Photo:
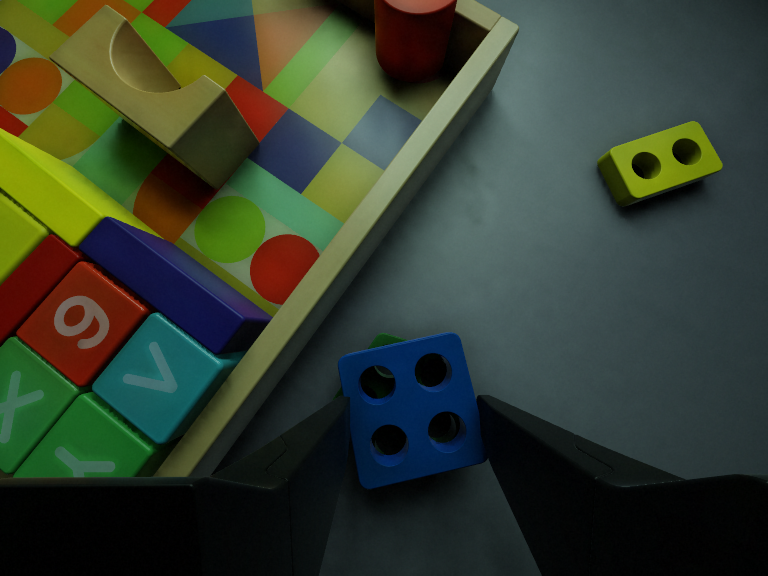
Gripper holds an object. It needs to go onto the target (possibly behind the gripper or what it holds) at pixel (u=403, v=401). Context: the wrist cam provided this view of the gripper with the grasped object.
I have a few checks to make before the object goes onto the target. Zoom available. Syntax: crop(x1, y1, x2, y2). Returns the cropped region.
crop(360, 290, 620, 550)
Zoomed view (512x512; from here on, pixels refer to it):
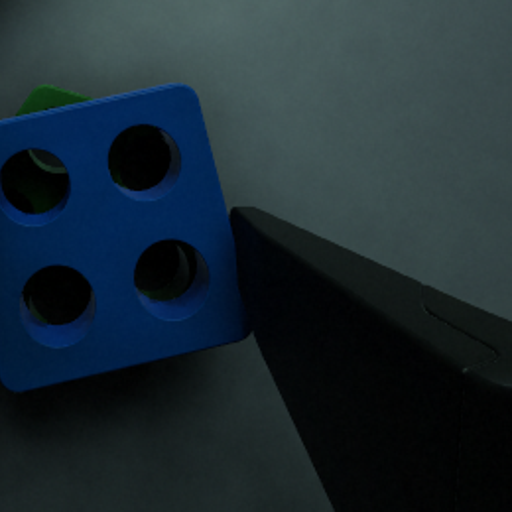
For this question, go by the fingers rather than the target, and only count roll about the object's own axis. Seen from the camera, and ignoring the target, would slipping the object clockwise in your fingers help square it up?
Yes
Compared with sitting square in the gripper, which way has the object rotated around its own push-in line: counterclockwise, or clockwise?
It has rotated counterclockwise, by 12 degrees.
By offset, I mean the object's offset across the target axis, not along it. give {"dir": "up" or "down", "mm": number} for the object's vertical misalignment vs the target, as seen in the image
{"dir": "up", "mm": 0.7}
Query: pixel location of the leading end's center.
[97, 220]
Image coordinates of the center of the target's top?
[85, 219]
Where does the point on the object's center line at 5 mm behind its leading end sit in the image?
[100, 227]
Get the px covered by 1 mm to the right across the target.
5.1
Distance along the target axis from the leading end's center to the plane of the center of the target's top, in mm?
Can't tell exactly when looking along the axis: about 0 to 6 mm. A look from the side would settle it.
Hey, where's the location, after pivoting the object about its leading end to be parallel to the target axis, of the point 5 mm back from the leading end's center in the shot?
[100, 227]
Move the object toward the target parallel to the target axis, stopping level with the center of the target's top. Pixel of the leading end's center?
[95, 216]
